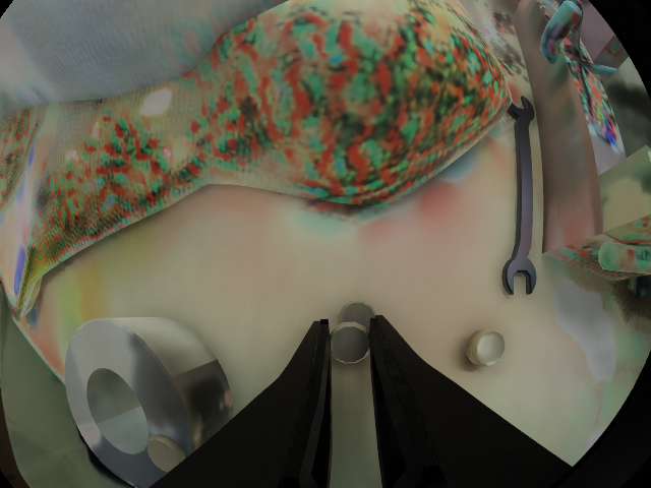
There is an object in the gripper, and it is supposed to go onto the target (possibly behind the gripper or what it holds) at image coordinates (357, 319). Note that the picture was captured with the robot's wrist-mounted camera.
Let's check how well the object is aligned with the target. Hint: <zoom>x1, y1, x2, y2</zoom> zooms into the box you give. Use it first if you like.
<zoom>290, 270, 430, 410</zoom>
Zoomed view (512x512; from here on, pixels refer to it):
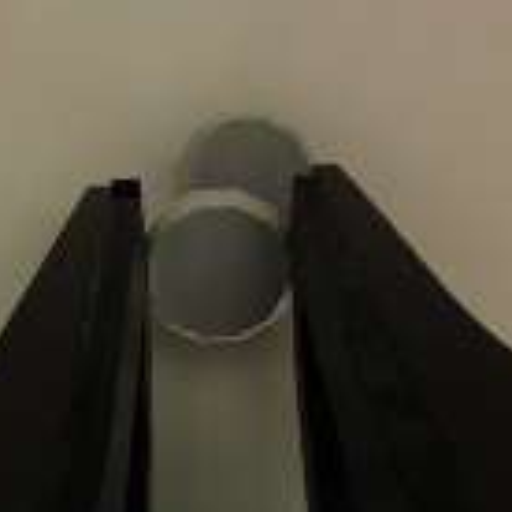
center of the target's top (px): (247, 182)
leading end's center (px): (217, 260)
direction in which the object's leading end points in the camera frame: [0.06, 0.07, 1.00]
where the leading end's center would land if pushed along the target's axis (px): (216, 252)
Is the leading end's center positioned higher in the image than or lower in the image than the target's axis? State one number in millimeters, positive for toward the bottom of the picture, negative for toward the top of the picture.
+8
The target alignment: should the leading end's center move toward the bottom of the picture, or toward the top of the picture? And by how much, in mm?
8 mm up
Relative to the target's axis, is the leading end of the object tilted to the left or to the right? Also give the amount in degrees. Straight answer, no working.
1 degree left
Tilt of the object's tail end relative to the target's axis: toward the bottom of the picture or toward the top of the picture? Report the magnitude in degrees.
8 degrees down
